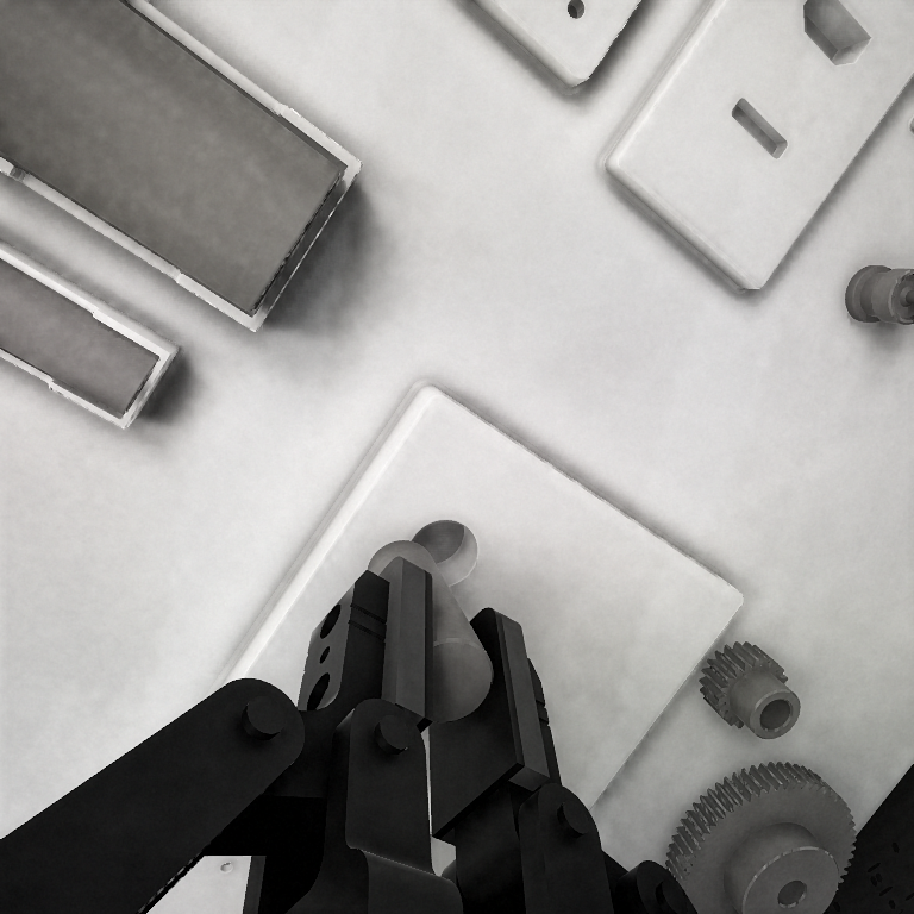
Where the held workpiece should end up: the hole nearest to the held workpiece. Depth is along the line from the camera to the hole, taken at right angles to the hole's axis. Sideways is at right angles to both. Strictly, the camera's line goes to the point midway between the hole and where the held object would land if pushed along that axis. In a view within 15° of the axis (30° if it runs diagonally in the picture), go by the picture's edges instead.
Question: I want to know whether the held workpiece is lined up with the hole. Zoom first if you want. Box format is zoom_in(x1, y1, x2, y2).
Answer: zoom_in(260, 510, 510, 760)
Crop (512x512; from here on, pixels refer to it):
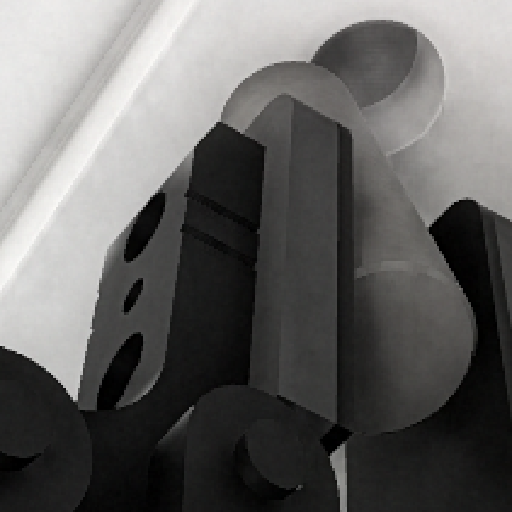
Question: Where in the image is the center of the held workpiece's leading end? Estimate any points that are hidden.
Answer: (288, 126)
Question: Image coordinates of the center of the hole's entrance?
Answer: (374, 89)
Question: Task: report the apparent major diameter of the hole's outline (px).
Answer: 146 px
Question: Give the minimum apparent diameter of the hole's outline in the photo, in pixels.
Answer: 131 px
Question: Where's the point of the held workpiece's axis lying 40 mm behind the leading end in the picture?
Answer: (362, 298)
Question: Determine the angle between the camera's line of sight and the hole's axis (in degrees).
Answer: 26 degrees
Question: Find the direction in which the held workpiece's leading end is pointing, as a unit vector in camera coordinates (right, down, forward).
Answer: [-0.24, -0.23, 0.94]
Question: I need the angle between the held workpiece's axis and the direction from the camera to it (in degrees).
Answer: 25 degrees
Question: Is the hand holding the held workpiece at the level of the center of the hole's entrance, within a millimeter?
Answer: Yes
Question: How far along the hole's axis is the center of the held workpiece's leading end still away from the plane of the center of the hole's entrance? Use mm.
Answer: 0.5 mm
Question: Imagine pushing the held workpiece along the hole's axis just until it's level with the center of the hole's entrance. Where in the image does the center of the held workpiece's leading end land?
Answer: (287, 124)
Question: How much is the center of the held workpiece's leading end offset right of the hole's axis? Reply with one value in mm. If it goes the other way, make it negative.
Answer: -10.8
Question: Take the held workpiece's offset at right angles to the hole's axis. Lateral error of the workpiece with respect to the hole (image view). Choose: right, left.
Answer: Left
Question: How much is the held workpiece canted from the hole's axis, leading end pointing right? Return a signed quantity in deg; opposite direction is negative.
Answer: -1
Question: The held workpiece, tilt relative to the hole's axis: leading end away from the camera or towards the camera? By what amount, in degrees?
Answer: Away, 1 degree
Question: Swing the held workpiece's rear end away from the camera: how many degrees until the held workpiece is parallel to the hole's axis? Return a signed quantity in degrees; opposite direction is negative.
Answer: 1
